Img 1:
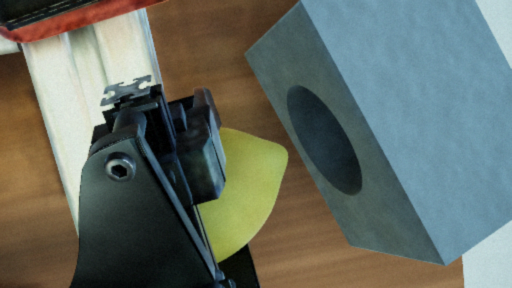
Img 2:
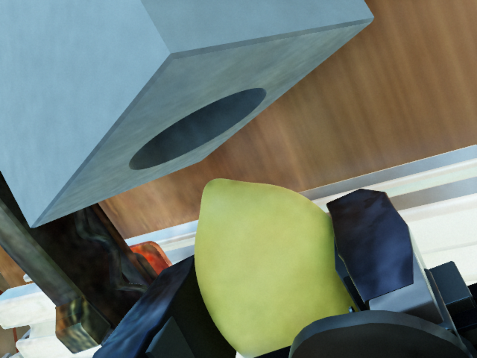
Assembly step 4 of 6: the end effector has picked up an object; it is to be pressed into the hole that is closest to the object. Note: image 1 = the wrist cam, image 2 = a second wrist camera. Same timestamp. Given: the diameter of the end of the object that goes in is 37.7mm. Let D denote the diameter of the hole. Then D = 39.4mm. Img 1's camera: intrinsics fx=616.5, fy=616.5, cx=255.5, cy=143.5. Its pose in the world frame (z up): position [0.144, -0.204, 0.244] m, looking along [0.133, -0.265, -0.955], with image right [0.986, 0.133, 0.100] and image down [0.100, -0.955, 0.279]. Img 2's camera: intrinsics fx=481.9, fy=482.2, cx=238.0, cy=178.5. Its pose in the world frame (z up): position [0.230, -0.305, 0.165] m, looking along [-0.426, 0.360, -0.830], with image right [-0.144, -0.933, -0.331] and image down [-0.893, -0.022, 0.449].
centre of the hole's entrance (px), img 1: [322, 141]
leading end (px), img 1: [286, 150]
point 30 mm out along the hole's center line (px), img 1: [241, 189]
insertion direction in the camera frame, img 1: [0.84, -0.48, 0.25]
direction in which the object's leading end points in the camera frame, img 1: [0.89, -0.45, 0.06]
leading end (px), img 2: [209, 181]
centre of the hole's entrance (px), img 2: [199, 130]
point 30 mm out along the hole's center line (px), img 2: [257, 234]
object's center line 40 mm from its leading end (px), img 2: [300, 305]
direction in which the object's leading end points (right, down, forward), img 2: [-0.59, -0.80, -0.09]
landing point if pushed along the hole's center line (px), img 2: [185, 139]
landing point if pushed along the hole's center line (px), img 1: [320, 131]
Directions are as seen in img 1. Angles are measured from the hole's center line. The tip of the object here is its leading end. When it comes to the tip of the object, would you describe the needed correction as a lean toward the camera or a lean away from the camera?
Away
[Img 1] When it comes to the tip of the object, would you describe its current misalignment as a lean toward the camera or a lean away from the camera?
Toward
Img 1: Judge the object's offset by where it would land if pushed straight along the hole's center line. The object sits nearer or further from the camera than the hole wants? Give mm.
Nearer, 2.8 mm.
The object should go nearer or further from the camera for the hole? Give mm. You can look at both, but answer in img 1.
Further, 2.8 mm.
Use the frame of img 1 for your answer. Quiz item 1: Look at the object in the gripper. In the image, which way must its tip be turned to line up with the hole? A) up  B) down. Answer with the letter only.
A
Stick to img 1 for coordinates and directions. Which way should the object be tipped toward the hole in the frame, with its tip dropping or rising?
rising
